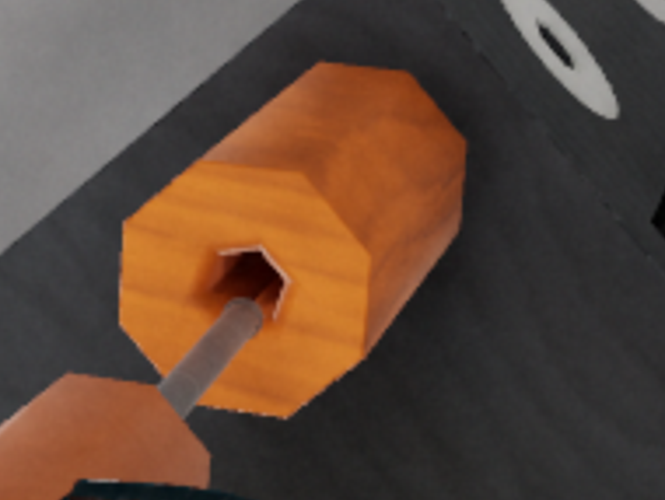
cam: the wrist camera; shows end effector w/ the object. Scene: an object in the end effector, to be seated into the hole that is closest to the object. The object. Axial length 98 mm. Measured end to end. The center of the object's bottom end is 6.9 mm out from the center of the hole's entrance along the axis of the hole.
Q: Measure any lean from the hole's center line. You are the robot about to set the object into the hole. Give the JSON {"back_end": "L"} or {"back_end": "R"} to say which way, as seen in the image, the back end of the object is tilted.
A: {"back_end": "R"}
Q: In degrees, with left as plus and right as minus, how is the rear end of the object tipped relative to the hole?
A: -4°
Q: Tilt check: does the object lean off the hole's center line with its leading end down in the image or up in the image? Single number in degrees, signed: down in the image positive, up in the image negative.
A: 3
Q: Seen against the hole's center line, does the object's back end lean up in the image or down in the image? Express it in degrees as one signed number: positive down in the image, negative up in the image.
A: -3
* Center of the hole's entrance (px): (242, 290)
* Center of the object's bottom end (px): (246, 314)
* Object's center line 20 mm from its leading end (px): (195, 373)
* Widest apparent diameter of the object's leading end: 43 px
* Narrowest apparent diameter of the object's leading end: 40 px
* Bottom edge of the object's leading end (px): (245, 334)
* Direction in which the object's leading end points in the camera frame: [0.20, -0.19, 0.96]
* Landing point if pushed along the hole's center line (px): (267, 291)
